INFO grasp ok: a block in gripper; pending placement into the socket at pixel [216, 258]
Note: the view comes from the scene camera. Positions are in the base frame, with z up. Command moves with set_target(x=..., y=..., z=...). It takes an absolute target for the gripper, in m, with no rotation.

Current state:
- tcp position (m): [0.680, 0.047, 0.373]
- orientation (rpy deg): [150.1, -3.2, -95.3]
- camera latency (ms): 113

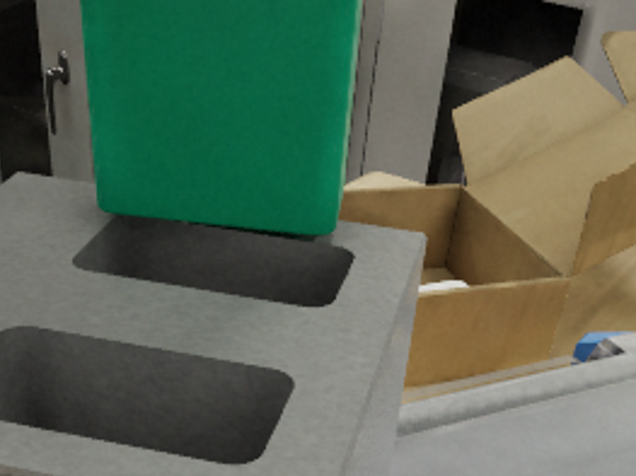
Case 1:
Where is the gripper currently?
[0.680, 0.047, 0.373]
